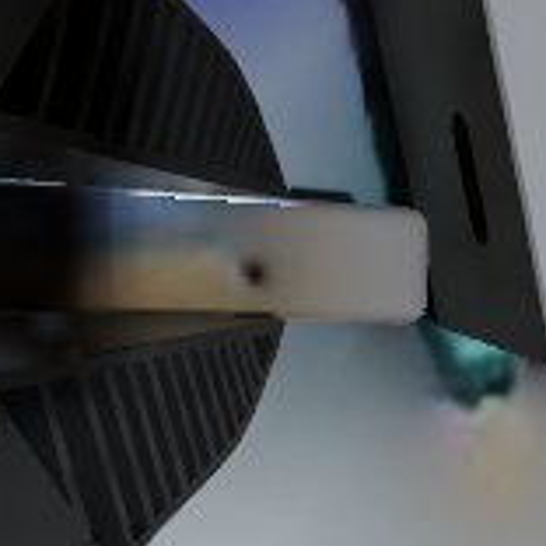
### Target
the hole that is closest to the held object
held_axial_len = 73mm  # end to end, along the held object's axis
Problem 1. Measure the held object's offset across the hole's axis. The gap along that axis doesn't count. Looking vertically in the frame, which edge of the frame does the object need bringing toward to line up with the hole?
The top edge

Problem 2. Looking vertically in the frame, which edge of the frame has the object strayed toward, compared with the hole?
The bottom edge

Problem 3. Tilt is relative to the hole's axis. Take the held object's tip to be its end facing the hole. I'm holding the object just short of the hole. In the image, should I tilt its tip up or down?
Up

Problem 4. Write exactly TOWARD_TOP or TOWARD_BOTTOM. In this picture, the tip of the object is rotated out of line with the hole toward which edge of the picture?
TOWARD_BOTTOM

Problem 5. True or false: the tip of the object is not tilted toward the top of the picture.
True

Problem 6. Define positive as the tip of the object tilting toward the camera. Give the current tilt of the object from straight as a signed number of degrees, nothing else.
-6

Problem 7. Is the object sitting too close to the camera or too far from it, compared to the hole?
Too far

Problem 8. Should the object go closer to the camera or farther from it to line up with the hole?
Closer

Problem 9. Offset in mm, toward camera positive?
-5.6 mm
